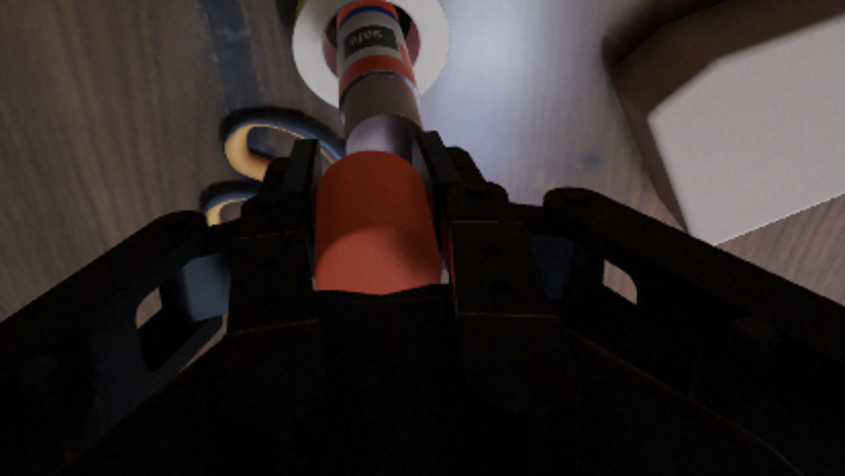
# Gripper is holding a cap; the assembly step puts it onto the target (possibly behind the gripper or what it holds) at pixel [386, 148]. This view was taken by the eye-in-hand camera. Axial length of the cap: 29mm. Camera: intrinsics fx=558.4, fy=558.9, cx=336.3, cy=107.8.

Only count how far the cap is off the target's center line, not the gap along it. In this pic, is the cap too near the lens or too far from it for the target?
Too near

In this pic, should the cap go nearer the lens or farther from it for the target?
Farther

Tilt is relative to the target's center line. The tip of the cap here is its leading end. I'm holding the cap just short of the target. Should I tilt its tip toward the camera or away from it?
Toward the camera.

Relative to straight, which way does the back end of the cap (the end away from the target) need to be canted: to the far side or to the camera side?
Far side

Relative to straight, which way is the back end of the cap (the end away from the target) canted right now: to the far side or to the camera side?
Camera side

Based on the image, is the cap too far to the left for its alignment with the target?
Yes

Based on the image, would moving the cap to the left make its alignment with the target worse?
Yes
